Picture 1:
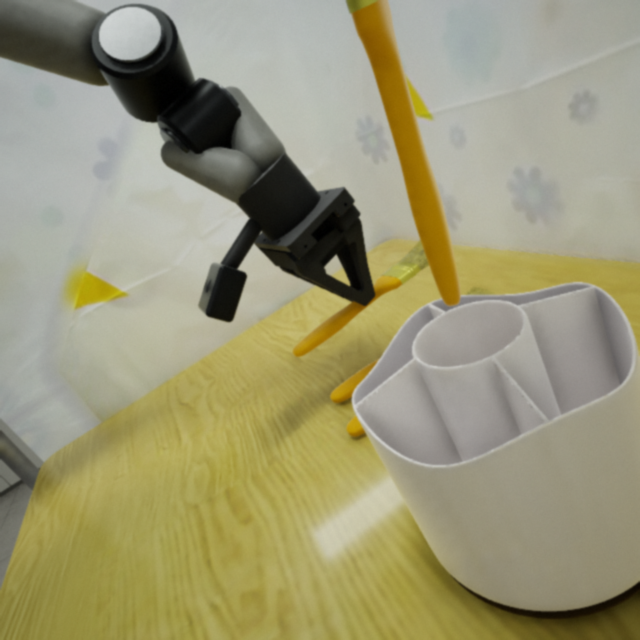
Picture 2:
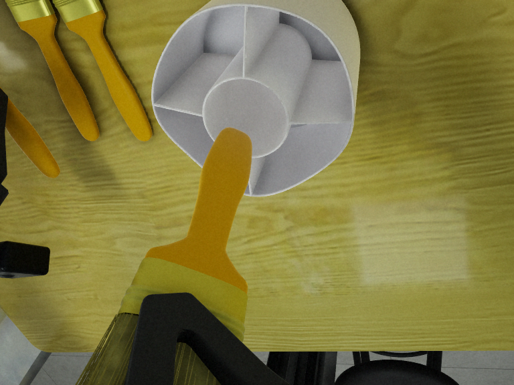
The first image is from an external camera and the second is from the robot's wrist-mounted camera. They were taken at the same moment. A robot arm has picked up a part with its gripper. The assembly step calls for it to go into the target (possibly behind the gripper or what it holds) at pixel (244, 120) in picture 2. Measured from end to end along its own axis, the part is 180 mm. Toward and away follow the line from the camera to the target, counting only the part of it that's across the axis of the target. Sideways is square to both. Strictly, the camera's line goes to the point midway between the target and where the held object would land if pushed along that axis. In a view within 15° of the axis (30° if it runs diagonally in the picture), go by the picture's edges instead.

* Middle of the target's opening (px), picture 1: (466,331)
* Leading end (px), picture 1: (453,301)
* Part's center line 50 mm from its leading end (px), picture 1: (424,196)
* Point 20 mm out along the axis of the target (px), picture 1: (451,294)
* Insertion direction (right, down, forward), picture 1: [0.44, 0.81, 0.38]
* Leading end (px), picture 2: (237,133)
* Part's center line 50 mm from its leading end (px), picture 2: (223,179)
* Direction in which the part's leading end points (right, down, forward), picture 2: [0.08, -0.53, 0.84]
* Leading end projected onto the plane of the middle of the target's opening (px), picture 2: (244,119)
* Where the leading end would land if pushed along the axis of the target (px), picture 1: (466,331)
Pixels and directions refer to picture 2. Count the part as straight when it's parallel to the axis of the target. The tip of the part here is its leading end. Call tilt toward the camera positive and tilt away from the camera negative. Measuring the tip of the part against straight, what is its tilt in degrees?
-6.6°
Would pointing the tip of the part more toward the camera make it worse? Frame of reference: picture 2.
No
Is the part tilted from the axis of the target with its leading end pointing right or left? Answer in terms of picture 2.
Left
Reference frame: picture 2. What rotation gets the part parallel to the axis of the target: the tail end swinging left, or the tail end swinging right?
Left
